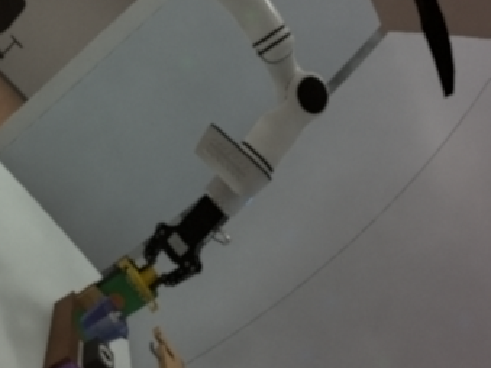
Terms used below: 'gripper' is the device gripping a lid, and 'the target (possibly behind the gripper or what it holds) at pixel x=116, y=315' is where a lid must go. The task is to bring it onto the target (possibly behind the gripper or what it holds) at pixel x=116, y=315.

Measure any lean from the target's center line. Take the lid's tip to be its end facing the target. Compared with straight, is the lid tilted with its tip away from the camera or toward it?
It's tilted with its tip toward the camera.

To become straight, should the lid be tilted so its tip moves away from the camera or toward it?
It should be tilted so its tip moves away from the camera.

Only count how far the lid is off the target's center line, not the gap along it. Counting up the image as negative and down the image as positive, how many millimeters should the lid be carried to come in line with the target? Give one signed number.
+18 mm
